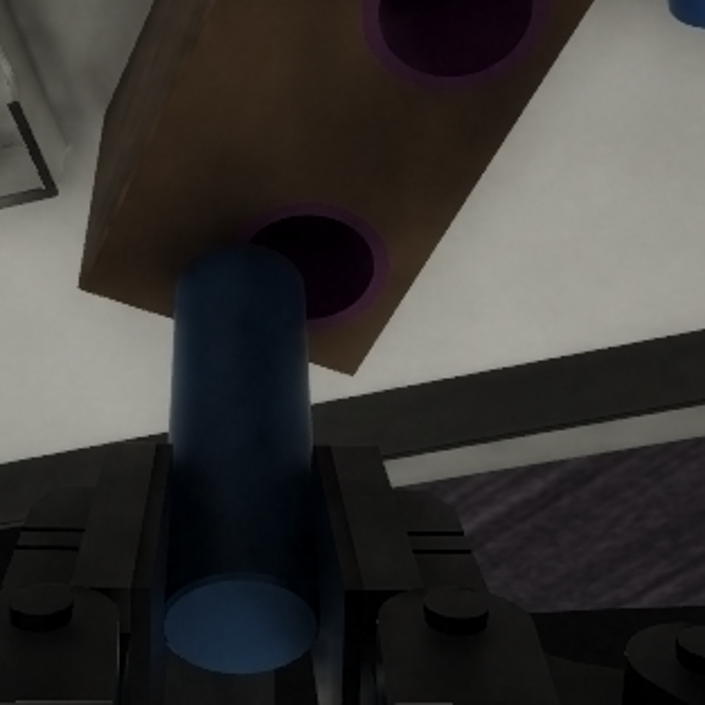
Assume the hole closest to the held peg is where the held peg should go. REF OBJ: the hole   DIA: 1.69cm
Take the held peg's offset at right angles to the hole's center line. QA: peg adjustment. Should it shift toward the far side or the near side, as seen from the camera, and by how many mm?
Near side, 1.7 mm

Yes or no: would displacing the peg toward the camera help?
Yes

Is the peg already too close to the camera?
No

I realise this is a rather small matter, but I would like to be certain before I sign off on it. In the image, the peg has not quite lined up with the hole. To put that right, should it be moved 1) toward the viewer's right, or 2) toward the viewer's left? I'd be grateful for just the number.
1

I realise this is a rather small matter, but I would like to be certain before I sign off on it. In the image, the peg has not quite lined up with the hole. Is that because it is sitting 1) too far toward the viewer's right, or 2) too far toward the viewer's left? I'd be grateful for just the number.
2
